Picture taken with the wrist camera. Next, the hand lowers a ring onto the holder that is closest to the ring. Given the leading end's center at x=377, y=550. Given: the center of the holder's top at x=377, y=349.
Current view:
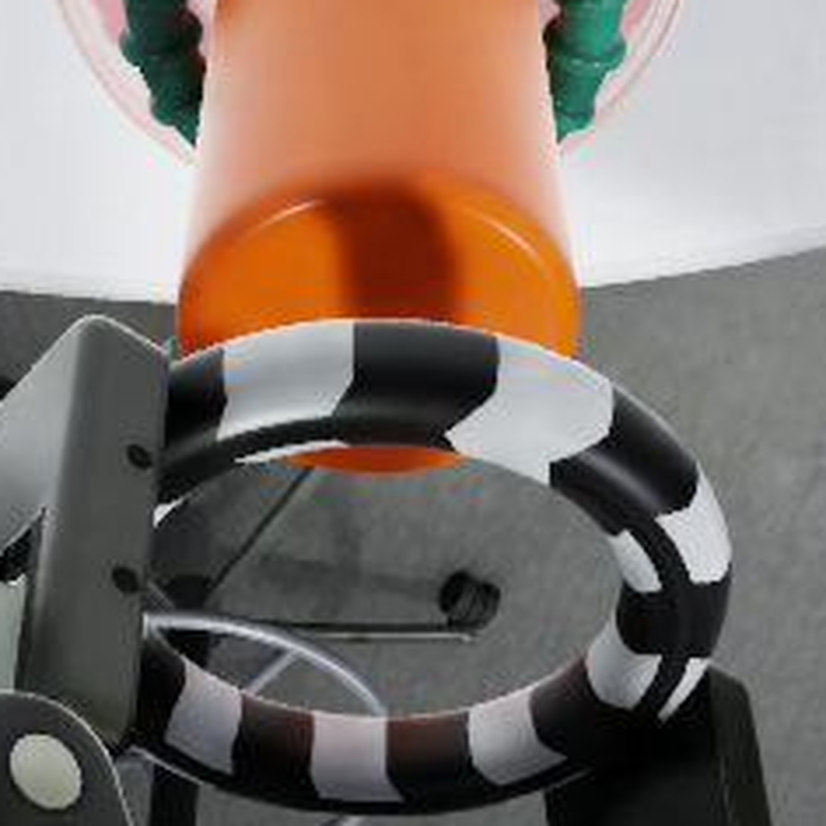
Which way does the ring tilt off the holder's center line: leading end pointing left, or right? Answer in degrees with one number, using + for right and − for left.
+1

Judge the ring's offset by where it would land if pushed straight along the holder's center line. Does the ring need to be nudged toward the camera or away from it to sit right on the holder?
Away from it
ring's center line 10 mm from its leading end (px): x=376, y=639
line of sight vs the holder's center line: 43°

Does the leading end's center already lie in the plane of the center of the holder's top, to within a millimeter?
no
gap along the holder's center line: 2.8 cm
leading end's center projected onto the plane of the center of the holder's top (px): x=376, y=333
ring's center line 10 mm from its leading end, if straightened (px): x=377, y=639
